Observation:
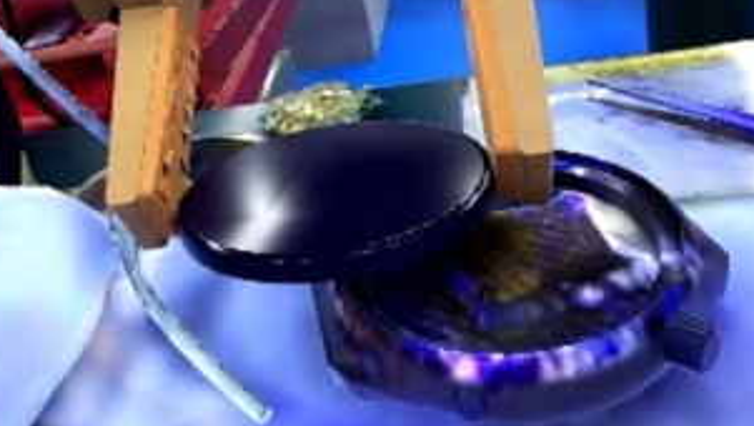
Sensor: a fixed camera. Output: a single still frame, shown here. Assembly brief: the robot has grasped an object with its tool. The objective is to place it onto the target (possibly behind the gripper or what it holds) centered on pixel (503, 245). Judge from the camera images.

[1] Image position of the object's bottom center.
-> x=336, y=196

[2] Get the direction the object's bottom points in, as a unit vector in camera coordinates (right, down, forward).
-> [0.16, 0.95, 0.28]

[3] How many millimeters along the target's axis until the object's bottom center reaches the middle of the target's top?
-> 9.6 mm

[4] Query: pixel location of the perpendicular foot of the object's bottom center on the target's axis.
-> x=494, y=186

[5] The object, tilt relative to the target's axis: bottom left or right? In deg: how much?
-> left, 3°

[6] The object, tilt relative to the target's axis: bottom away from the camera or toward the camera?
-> toward

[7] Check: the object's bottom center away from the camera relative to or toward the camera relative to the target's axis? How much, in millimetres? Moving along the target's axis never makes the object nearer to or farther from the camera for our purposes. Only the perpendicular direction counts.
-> away, 4.8 mm

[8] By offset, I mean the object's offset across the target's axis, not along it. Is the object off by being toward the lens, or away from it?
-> Away from the lens, 4.8 mm.
